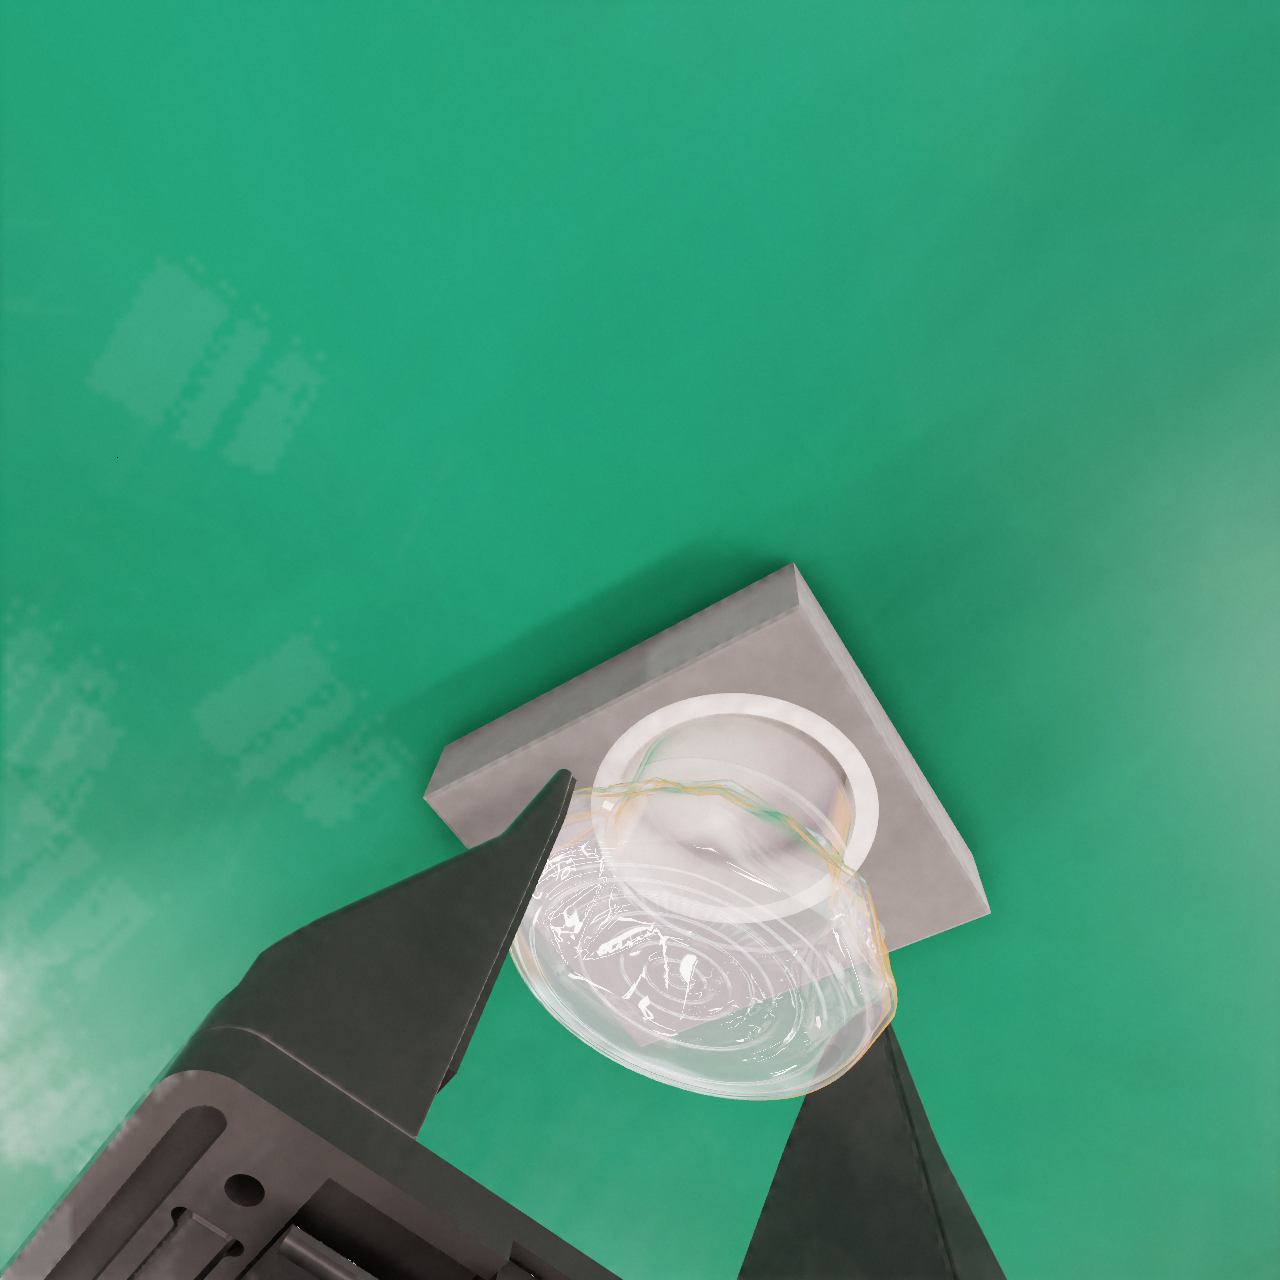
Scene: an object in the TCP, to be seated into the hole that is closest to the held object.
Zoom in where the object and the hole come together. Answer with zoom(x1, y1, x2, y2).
zoom(480, 490, 1100, 1110)
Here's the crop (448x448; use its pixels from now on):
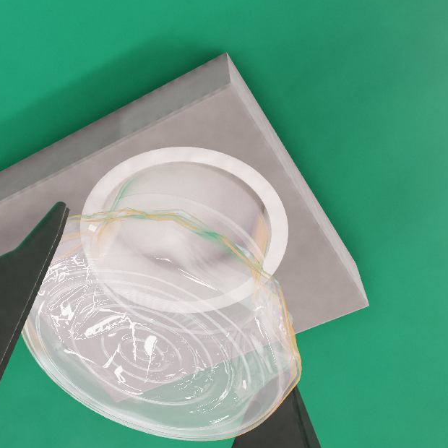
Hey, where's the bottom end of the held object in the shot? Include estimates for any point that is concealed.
x=189, y=225
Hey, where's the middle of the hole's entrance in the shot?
x=182, y=235
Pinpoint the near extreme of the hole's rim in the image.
x=181, y=161
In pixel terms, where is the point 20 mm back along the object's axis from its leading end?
x=169, y=282
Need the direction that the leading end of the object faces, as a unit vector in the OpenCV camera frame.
[0.32, -0.56, 0.77]
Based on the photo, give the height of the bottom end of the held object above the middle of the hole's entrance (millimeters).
9.5
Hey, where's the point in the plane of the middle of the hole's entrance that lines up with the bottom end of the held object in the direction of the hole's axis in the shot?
x=188, y=204
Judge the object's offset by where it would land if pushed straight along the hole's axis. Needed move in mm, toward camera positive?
-10.5 mm
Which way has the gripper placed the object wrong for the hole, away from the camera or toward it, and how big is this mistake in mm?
Toward the camera, 10.5 mm.
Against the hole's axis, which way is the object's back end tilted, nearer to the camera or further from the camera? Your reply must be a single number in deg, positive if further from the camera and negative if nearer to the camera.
7
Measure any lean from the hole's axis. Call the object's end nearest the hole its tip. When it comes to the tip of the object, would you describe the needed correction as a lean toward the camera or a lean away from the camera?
Away
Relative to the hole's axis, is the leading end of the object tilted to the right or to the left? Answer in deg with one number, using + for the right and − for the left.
15
